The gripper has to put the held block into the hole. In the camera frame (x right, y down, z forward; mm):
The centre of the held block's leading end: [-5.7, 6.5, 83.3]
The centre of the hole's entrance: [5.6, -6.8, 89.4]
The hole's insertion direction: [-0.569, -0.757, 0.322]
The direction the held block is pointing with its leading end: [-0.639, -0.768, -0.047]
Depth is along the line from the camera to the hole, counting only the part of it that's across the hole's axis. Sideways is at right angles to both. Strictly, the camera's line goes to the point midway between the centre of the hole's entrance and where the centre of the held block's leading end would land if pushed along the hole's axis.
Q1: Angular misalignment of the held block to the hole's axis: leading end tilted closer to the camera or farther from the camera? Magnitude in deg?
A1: Closer, 22°
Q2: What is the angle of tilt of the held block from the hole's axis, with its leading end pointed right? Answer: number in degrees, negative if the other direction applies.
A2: -3
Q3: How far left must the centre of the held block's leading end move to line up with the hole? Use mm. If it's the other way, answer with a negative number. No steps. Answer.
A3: -17
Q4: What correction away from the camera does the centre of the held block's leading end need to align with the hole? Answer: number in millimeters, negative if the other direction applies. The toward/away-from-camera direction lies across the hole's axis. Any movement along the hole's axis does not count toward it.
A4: 4
